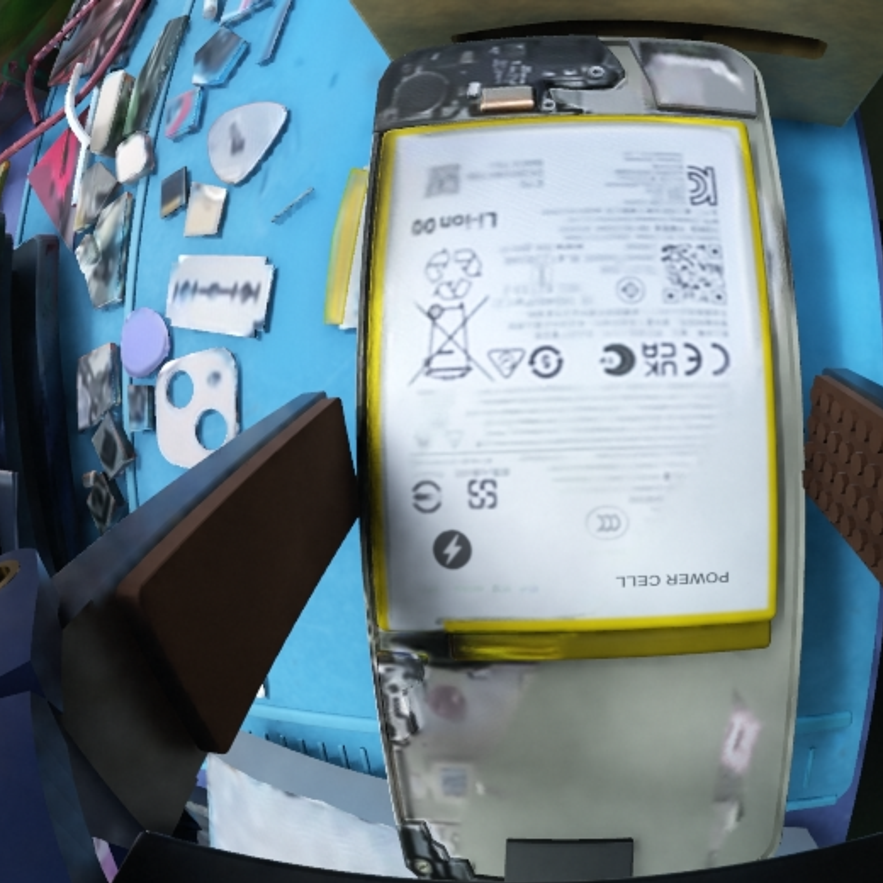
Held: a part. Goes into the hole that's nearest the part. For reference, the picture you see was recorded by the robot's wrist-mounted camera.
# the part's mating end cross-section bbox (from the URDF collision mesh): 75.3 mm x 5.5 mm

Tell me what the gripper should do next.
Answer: Swing the part's back end 2° left and 4° farther from the camera, pivoting on its leading end. Twist it 5° counterclockwise, as seen from its back end. Move the part 13.9 mm right and 2.7 mm farther from the camera. Then guide it straight in.
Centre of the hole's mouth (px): (640, 32)
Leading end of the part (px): (571, 40)
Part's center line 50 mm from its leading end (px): (573, 258)
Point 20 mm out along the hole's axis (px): (642, 107)
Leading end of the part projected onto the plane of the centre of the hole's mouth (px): (571, 23)
